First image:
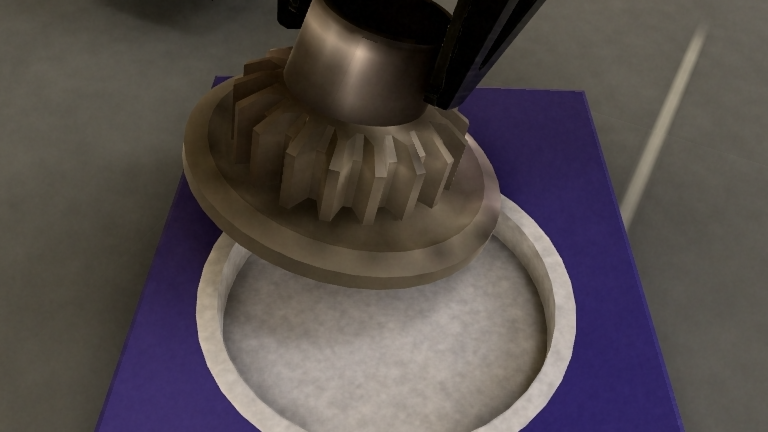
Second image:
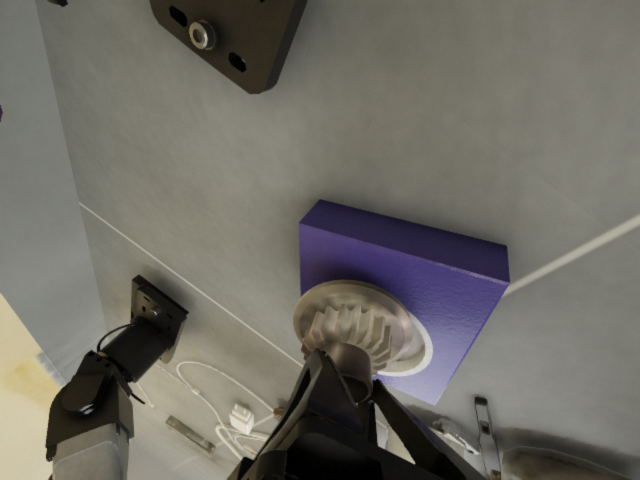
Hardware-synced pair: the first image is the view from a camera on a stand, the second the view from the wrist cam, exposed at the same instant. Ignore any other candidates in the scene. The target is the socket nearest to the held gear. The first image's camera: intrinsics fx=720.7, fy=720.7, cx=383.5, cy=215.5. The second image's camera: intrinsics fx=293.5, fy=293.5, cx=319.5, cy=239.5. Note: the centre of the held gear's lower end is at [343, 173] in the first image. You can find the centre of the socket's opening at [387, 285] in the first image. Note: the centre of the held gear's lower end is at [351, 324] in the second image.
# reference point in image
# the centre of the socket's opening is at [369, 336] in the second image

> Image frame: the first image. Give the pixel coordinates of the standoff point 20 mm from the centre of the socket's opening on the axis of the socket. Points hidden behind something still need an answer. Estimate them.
[390, 227]

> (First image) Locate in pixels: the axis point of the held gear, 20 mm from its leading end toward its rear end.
[363, 106]

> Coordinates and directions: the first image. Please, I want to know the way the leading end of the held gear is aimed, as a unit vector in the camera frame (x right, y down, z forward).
[-0.26, 0.74, 0.62]

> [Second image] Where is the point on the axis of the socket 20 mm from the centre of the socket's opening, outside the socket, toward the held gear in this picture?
[361, 359]

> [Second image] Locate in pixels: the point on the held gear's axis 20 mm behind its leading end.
[348, 349]

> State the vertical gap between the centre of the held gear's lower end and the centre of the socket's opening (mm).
13.2

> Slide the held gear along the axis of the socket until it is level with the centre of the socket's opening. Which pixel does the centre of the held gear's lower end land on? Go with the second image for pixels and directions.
[357, 310]

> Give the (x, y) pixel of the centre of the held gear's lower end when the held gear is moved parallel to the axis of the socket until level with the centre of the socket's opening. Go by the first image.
[344, 211]

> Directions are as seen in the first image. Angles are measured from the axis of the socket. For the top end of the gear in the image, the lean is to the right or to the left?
right

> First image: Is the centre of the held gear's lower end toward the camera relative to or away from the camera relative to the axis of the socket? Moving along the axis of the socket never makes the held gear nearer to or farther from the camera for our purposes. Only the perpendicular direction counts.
Away

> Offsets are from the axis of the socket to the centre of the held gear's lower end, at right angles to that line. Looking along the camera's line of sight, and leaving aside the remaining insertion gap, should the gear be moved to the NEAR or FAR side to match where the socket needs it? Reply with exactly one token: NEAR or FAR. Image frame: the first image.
NEAR

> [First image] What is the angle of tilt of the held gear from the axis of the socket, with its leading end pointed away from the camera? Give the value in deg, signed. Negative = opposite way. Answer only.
-4

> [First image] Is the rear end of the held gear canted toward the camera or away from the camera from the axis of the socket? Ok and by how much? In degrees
4 degrees away
